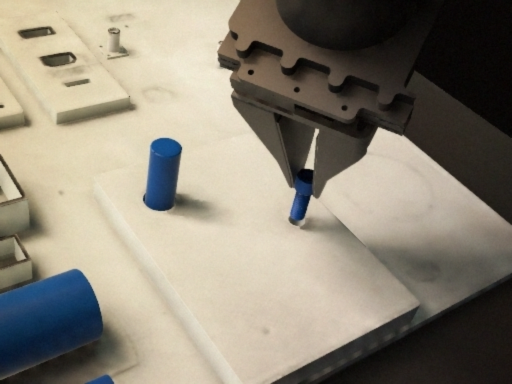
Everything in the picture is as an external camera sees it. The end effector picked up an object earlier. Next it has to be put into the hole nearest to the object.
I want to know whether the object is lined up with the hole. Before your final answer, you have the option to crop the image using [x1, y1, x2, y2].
[250, 140, 350, 240]
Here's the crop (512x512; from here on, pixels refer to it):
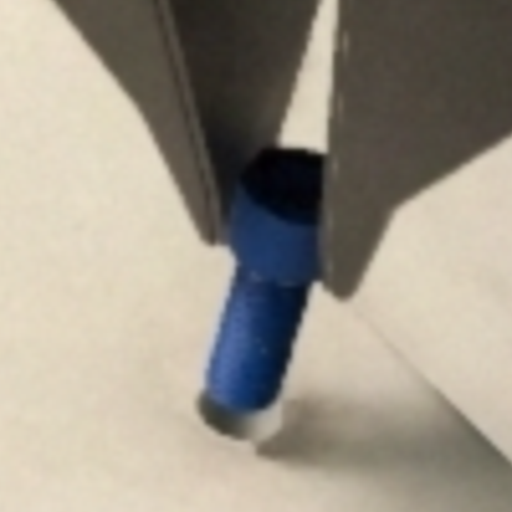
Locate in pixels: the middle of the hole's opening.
(239, 409)
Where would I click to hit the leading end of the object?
(242, 386)
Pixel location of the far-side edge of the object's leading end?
(249, 362)
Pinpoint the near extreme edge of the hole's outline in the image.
(231, 437)
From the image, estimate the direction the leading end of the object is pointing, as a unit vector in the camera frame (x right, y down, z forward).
[-0.17, 0.74, 0.66]
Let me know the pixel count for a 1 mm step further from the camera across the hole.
6.3
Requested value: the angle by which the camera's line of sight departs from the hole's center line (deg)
48°
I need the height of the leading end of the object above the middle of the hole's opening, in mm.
5 mm
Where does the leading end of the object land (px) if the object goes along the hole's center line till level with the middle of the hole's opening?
(231, 421)
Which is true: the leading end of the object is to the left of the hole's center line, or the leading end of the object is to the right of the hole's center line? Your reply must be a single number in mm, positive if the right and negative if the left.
0
